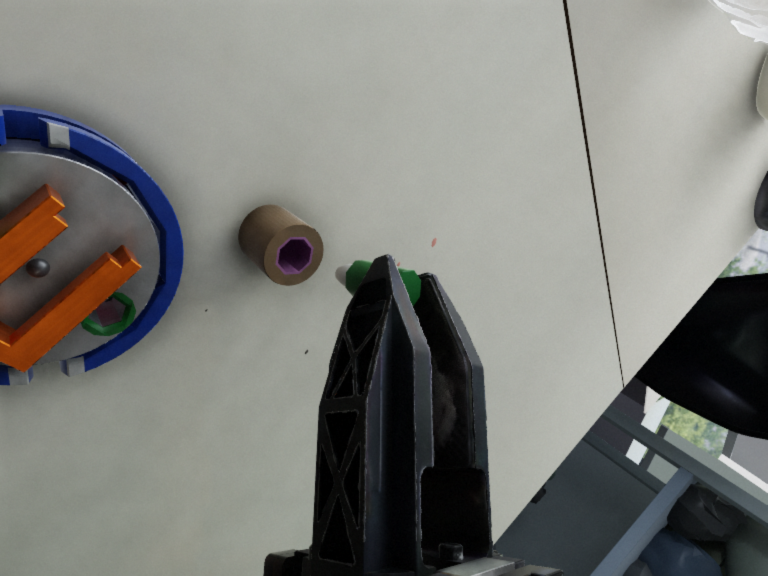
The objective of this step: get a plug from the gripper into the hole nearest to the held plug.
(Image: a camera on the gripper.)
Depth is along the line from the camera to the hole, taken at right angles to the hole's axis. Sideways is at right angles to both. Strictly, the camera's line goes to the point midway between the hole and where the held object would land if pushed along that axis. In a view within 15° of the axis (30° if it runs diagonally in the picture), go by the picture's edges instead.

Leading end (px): (340, 273)
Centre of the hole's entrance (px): (294, 255)
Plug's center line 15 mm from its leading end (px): (372, 281)
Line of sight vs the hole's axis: 35.6°
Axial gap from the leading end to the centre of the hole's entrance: 21 mm
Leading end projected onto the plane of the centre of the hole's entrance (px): (308, 249)
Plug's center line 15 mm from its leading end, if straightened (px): (367, 293)
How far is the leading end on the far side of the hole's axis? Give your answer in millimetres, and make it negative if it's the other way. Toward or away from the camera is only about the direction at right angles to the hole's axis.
3
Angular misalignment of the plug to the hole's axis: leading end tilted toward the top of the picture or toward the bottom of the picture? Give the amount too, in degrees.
14.2° down
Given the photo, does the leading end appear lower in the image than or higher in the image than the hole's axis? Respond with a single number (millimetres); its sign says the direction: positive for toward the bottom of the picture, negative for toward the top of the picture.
-5
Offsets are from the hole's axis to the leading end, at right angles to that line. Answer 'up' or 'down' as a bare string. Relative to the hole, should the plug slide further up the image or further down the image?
down
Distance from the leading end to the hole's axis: 5 mm
